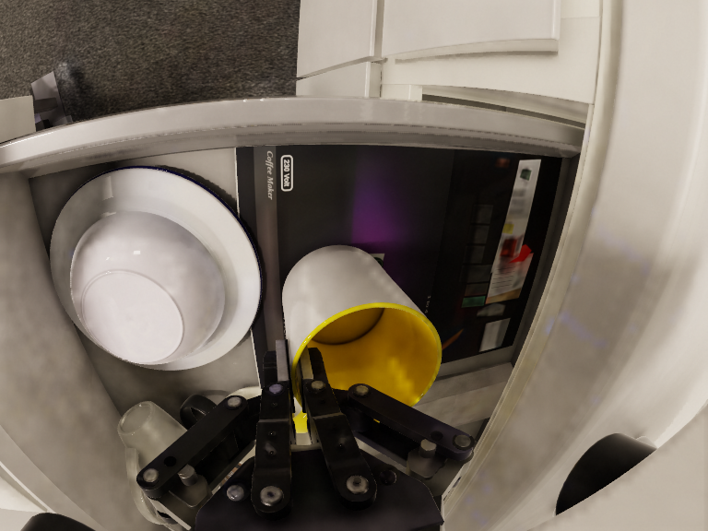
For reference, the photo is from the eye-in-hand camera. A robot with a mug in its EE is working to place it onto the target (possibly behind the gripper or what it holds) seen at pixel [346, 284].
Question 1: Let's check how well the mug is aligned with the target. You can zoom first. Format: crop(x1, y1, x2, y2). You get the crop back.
crop(100, 20, 520, 440)
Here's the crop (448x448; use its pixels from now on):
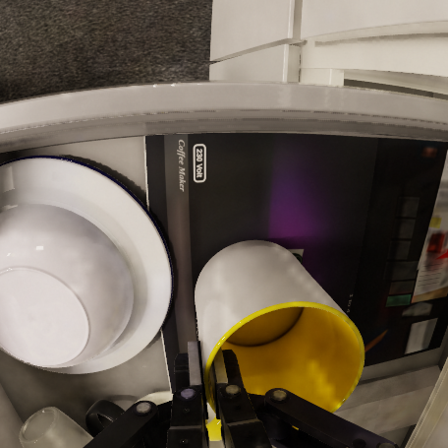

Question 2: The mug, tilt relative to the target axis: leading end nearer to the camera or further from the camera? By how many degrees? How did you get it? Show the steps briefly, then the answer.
If it were straight, the mug would be seen about 35° from end-on
It's seen about 27° from end-on
Its rear end leans 35 - 27 = 8° nearer to the camera, so its leading end points further from the camera
So: 8° further

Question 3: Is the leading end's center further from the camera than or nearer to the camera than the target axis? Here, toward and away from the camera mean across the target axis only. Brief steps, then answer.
Leading end at (251, 293), target at (262, 281)
Gap along the axis ≈ 6.1 mm
Pushed straight on, it lands at (249, 289)
Its miss has a component of 1.8 px further from the camera
Scale that way ≈ 1.15 px/mm
Offset = 1.8 / 1.15 = 1.6 mm
So: further

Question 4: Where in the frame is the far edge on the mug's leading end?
(271, 336)

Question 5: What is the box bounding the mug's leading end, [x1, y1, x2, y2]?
[194, 239, 305, 341]

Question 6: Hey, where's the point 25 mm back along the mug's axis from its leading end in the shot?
(258, 310)

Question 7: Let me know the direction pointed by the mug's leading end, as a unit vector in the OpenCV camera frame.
[-0.23, -0.35, 0.91]
